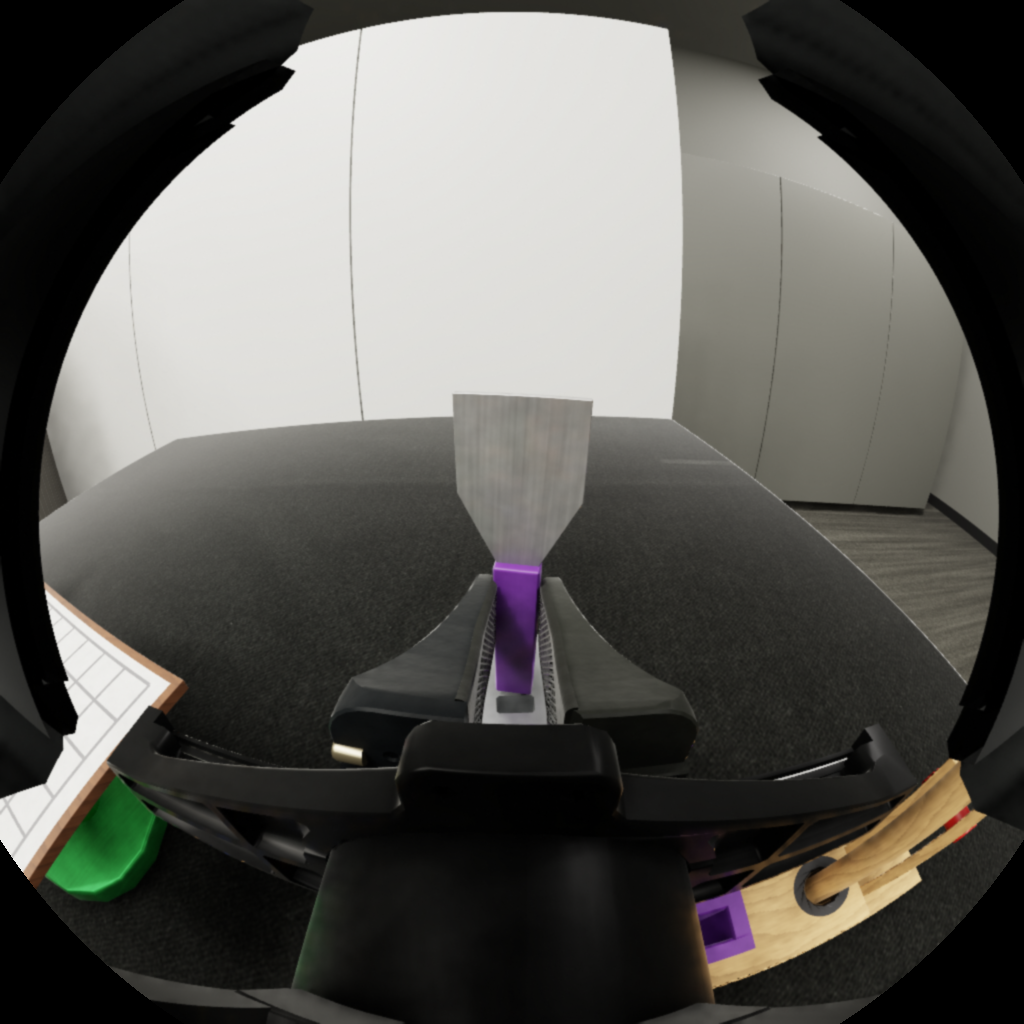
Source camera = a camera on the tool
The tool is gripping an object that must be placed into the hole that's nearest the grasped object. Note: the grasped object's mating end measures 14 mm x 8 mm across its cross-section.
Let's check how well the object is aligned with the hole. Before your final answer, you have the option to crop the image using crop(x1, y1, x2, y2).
crop(430, 570, 590, 730)
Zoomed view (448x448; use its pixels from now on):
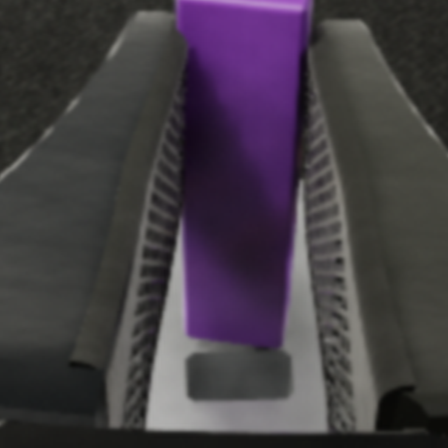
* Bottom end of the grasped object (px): (236, 324)
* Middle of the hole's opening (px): (239, 375)
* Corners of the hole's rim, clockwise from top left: (185, 352), (290, 350), (294, 398), (185, 401)
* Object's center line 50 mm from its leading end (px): (244, 63)
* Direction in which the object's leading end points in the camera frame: [-0.01, 0.86, 0.51]
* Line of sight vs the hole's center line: 37°
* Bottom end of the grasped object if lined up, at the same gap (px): (239, 366)
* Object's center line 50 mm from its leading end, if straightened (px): (235, 44)
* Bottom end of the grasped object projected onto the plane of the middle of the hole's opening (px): (236, 333)
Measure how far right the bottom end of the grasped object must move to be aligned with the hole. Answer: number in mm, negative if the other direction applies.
0
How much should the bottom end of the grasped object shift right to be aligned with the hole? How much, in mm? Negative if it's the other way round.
0
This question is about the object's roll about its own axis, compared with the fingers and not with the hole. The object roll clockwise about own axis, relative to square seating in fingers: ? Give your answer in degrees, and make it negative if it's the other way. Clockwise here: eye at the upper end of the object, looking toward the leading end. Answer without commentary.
+7
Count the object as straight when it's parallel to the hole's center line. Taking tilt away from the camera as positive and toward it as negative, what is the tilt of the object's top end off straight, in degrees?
-4°
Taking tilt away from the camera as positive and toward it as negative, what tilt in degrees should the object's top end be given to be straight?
+4°
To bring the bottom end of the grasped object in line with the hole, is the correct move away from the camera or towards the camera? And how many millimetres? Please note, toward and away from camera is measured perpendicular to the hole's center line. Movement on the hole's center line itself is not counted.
Towards, 8 mm
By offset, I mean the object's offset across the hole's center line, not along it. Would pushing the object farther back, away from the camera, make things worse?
Yes
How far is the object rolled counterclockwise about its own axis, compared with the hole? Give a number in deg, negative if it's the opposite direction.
-10
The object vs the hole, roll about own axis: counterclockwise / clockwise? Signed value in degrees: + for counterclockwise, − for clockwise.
-10
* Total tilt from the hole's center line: 4°
